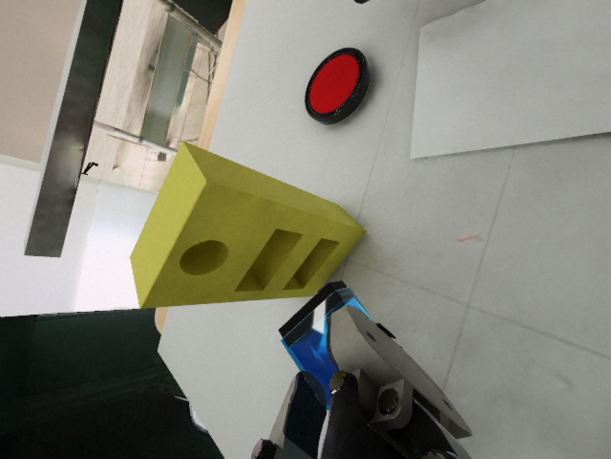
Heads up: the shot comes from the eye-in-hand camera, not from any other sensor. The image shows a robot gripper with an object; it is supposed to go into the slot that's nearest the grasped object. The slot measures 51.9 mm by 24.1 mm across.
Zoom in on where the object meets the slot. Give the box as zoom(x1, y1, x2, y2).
zoom(220, 210, 420, 410)
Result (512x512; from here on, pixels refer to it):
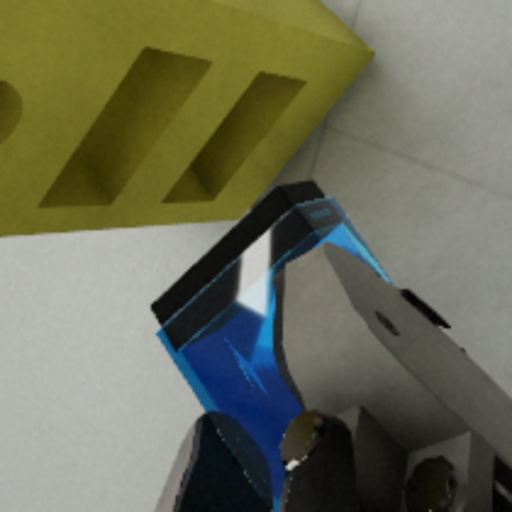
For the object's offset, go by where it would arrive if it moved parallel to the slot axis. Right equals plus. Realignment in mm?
-7 mm
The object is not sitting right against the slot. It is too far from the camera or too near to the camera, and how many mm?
Too far from the camera, by 13 mm.
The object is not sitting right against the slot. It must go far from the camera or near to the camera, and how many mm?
Near to the camera, by 13 mm.
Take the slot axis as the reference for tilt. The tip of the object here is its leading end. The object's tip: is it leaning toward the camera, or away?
toward
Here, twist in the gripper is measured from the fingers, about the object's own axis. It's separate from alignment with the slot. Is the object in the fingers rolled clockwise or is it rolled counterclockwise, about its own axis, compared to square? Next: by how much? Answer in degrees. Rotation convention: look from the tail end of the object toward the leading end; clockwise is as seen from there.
clockwise, 1.5 degrees
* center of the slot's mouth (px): (125, 134)
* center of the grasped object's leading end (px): (229, 241)
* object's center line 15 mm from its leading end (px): (265, 296)
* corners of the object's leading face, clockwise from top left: (147, 304), (276, 183), (311, 176), (190, 288)
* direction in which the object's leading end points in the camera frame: [-0.55, -0.72, 0.43]
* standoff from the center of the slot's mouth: 33 mm
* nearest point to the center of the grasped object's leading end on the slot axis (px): (192, 238)
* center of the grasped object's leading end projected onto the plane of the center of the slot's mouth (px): (163, 143)
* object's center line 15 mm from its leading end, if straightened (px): (264, 293)
